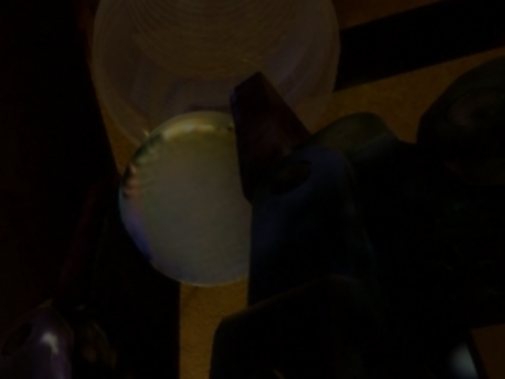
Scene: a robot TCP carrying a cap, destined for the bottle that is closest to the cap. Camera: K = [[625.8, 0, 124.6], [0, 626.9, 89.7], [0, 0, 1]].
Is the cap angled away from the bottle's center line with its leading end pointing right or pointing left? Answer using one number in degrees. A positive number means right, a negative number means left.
8

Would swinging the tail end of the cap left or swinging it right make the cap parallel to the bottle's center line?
right

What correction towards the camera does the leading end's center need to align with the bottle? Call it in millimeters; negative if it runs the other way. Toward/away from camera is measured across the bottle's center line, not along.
0.3

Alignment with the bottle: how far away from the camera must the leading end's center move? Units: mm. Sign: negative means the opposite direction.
-0.3

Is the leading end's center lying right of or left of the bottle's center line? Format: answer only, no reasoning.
left

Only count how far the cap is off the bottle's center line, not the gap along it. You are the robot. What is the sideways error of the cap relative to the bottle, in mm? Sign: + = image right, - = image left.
-1.7 mm

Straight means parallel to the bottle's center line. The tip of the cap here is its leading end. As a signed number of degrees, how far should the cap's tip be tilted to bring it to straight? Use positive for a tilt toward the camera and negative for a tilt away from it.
+18°

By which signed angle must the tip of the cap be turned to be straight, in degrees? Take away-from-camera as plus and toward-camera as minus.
-18°

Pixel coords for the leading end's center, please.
(208, 189)

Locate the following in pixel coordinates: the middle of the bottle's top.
(215, 143)

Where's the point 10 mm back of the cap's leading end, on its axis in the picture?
(199, 207)

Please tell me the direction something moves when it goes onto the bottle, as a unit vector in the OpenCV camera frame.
[0.11, -0.45, 0.89]

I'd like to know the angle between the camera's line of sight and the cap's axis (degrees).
19°

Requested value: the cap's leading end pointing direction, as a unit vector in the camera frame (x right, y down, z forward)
[0.26, -0.15, 0.95]

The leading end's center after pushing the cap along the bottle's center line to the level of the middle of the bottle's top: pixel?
(207, 145)
